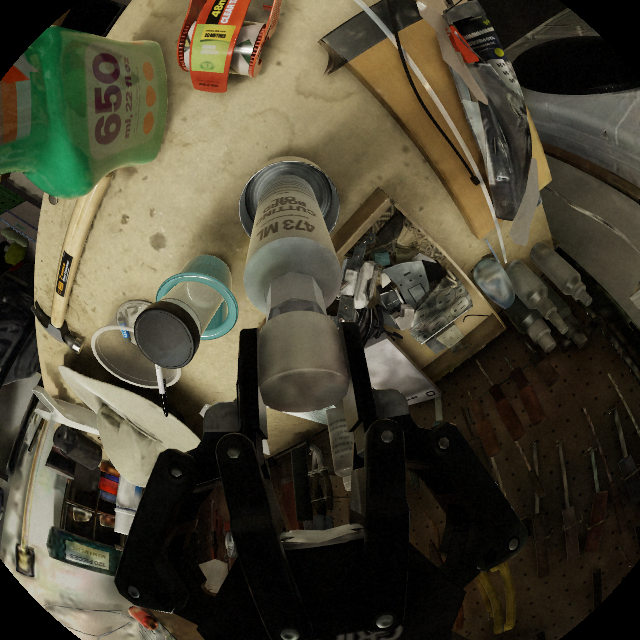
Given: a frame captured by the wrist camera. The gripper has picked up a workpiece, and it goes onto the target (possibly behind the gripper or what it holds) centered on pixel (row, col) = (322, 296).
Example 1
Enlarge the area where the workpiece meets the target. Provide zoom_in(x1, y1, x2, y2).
zoom_in(230, 240, 400, 410)
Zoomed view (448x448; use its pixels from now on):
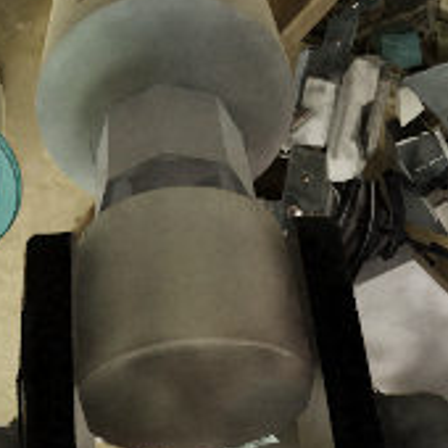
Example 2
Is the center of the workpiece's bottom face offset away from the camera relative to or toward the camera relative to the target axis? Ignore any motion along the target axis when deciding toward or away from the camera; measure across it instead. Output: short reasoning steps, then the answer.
Leading end at (180, 258), target at (175, 216)
Gap along the axis ≈ 11.2 mm
Pushed straight on, it lands at (176, 209)
Its miss has a component of 7.0 px toward the camera
Scale that way ≈ 4.45 px/mm
Offset = 7.0 / 4.45 = 1.6 mm
Final answer: toward
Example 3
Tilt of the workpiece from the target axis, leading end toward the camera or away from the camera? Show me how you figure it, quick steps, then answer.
Leading end at (180, 258)
20 mm back along its center line: (192, 373)
If it were straight, that would be at (191, 366)
The difference has a component of 6.7 px away from the camera
At about 4.15 px/mm, that's 6.7 / 4.15 = 1.6 mm
Its rear end leans asin(1.6 / 20) = 5° that way, so its leading end points toward the camera
Final answer: toward
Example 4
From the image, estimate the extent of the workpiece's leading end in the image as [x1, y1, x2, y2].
[75, 184, 285, 318]
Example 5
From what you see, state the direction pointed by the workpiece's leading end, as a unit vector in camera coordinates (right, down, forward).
[-0.13, -0.74, 0.67]
